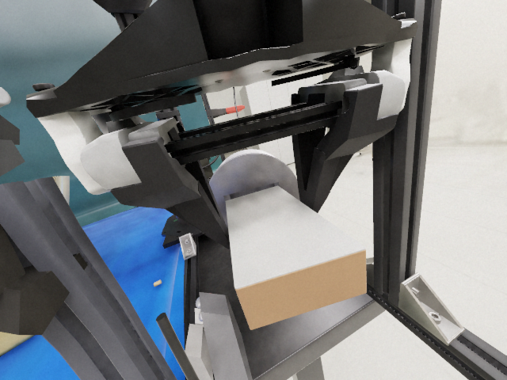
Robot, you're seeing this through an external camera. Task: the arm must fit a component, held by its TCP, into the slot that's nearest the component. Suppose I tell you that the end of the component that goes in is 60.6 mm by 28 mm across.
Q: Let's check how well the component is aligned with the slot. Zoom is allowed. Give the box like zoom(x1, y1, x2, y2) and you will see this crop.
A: zoom(190, 160, 410, 380)
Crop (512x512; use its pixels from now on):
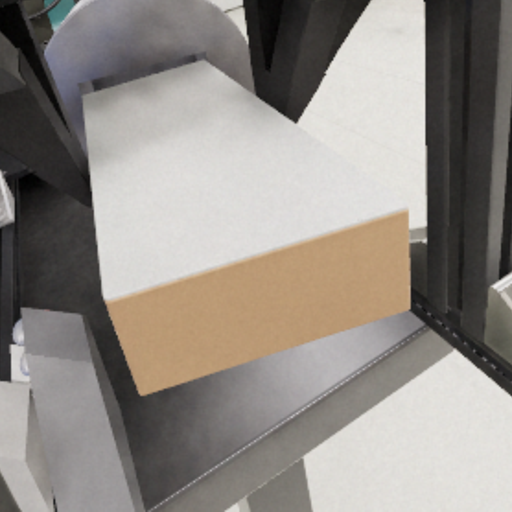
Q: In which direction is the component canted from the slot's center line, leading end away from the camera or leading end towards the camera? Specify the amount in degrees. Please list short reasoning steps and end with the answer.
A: Leading end at (150, 103)
50 mm back along its center line: (178, 155)
If it were straight, that would be at (161, 161)
The difference has a component of 2.6 px towards the camera
At about 2.45 px/mm, that's 2.6 / 2.45 = 1.1 mm
Its back end leans asin(1.1 / 50) = 1° that way, so its leading end points away from the camera
Answer: Away, 1 degree
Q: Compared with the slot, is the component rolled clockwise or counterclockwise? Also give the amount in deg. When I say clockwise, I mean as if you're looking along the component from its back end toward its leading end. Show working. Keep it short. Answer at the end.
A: Across its leading end, its midline runs from (90, 122) to (209, 86)
Matched to the slot, that would run from (90, 122) to (209, 85)
So it's rolled about 0°
Answer: 0 degrees
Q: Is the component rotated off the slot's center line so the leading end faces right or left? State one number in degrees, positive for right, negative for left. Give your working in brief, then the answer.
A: Leading end at (150, 103)
50 mm back along its center line: (178, 155)
If it were straight, that would be at (161, 161)
The difference has a component of 17.6 px right
At about 2.83 px/mm, that's 17.6 / 2.83 = 6.2 mm
Its back end leans asin(6.2 / 50) = 7° that way, so its leading end points left
Answer: -7
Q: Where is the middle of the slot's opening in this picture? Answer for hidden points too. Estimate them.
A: (148, 96)
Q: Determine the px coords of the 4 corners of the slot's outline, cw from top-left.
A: (77, 83), (205, 51), (216, 107), (95, 138)
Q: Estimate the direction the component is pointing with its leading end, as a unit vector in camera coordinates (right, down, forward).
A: [-0.19, -0.28, 0.94]
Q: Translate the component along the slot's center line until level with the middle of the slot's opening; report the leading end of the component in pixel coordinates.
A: (150, 99)
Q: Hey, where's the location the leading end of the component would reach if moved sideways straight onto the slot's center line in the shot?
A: (149, 100)
